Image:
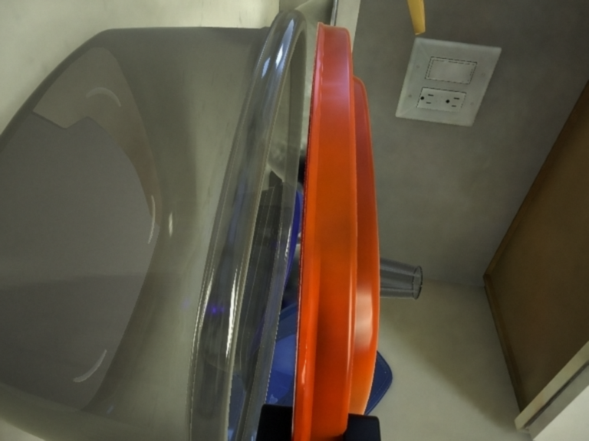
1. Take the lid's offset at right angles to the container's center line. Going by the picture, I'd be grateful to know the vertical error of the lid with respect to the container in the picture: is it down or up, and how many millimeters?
Up, 1.2 mm
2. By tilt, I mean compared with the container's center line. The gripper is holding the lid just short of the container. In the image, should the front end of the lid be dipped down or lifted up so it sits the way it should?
up
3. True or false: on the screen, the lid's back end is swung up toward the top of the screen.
True
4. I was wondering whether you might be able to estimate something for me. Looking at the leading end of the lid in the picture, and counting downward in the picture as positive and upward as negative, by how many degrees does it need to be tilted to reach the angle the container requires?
-5.0°
